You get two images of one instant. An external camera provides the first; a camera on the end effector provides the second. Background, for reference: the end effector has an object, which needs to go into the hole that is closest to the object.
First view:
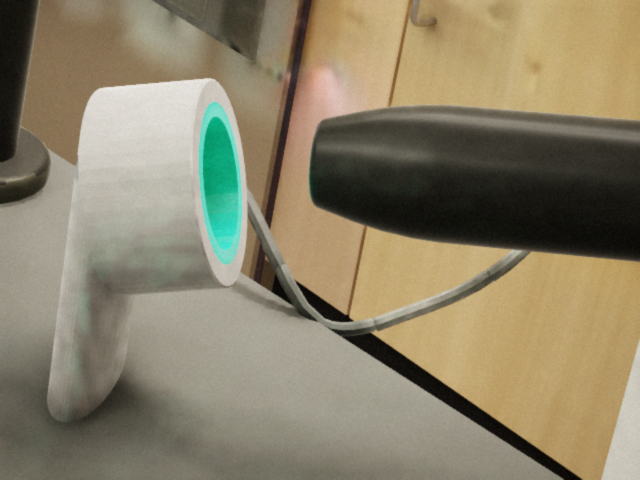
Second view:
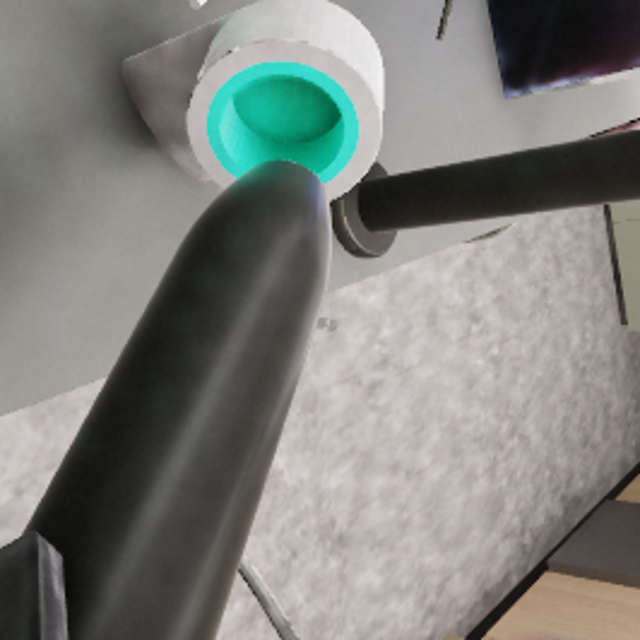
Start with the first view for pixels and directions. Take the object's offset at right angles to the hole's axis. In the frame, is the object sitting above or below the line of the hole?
Above
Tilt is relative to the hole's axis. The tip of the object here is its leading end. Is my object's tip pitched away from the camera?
No.
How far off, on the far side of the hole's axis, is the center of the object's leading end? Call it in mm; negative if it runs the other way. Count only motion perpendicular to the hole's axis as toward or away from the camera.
4.5
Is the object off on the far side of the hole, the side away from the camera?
Yes
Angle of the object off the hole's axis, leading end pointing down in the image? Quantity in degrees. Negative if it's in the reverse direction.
-9.4
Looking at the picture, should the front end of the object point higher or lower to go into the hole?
lower
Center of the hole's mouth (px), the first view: (221, 183)
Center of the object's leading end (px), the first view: (315, 162)
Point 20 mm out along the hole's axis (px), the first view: (289, 177)
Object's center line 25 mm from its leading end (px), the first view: (403, 170)
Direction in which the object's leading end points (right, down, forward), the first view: [-0.98, -0.09, 0.16]
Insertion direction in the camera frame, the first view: [-0.97, 0.07, 0.22]
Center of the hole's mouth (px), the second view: (280, 131)
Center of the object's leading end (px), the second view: (285, 193)
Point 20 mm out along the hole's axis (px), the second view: (273, 167)
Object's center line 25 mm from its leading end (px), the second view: (260, 251)
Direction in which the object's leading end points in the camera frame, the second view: [0.37, -0.66, 0.65]
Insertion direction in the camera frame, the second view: [0.23, -0.63, 0.74]
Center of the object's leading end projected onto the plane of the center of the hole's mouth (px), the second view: (294, 143)
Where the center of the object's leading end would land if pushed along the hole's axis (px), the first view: (224, 169)
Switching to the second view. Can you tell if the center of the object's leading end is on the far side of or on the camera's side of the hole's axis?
Far side
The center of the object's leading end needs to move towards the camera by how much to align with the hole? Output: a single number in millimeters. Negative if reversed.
3.2
